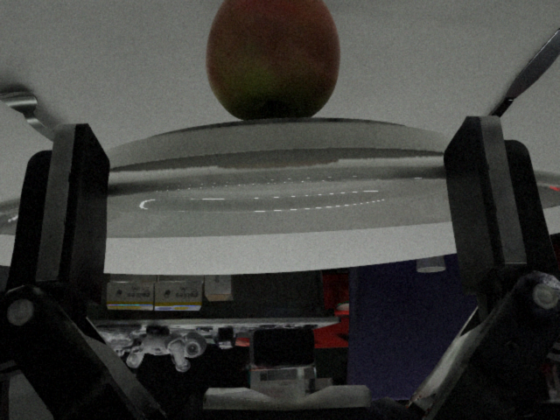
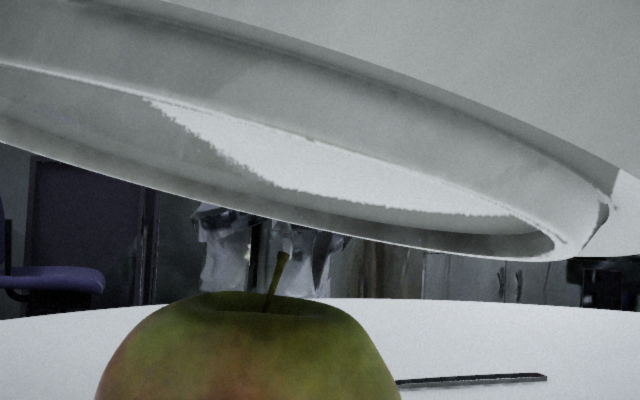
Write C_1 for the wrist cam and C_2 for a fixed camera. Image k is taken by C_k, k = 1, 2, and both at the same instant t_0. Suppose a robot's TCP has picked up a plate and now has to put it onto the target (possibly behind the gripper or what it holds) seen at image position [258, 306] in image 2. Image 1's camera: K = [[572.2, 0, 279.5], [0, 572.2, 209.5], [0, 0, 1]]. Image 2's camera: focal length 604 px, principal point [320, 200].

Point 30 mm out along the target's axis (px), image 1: [276, 169]
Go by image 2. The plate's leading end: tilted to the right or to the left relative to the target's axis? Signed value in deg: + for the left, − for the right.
11
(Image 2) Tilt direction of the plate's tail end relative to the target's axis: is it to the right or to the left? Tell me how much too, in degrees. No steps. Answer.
11 deg right
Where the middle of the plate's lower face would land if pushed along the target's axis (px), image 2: [224, 306]
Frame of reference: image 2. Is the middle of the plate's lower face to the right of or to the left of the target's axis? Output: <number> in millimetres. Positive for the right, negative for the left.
-7.1
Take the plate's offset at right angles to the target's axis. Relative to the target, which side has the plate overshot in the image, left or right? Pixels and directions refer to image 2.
Left
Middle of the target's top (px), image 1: [273, 111]
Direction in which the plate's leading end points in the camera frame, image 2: [-0.23, 0.97, -0.12]
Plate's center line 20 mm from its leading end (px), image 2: [254, 99]
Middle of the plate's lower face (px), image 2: [232, 187]
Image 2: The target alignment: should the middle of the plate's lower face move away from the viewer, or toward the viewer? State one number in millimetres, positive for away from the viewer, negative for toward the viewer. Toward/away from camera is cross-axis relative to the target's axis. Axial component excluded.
2.2
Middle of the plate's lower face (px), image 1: [276, 154]
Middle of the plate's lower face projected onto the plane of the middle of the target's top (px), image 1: [273, 105]
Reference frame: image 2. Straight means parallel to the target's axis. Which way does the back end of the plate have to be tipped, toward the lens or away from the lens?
Toward the lens
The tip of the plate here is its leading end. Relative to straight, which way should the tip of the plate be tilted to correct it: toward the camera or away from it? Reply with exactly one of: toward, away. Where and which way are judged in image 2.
away
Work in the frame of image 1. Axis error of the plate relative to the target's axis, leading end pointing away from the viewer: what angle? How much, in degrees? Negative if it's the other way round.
-11
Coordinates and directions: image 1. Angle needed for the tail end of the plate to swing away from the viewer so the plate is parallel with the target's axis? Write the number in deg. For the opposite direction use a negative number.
-11
